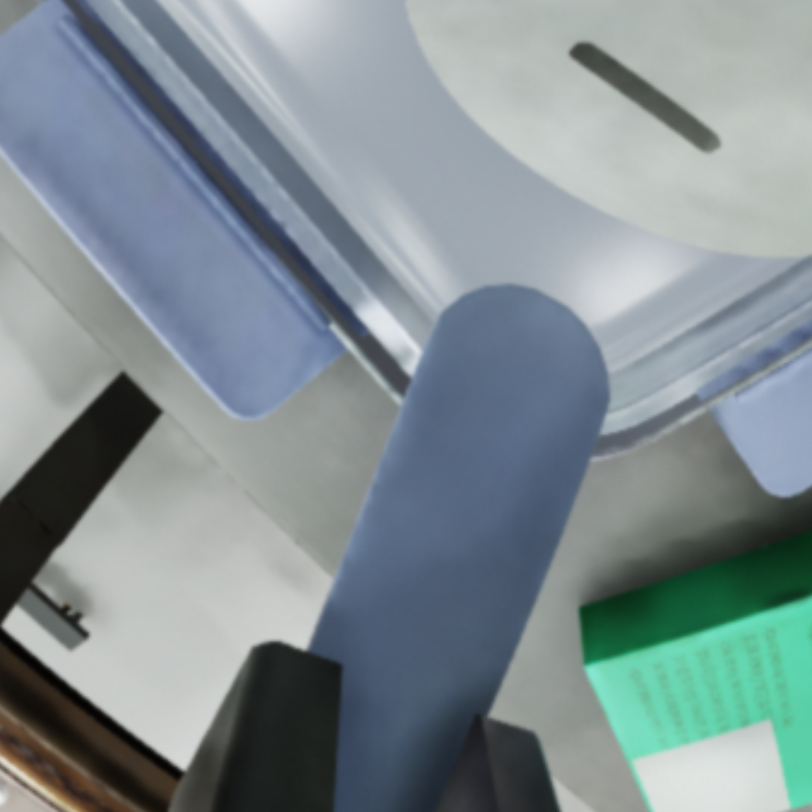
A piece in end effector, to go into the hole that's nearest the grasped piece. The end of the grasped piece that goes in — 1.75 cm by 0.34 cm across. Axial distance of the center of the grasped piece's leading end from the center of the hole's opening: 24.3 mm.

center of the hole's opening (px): [648, 97]
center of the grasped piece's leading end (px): [547, 299]

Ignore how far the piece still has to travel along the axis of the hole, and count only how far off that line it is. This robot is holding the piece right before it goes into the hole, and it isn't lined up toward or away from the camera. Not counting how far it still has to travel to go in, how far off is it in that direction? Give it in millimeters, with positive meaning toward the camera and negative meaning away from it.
-2.1 mm

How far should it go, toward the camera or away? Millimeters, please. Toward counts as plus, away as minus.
+2.1 mm
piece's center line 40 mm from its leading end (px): [381, 723]

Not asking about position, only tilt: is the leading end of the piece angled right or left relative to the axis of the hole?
left

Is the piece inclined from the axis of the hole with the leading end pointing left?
yes
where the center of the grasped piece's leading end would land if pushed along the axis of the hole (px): [642, 108]

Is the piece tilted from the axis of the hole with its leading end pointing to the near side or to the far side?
far side

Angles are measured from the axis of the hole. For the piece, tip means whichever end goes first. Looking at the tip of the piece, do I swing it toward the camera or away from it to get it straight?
Toward
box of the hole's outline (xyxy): [565, 37, 727, 155]
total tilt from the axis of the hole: 10.6°
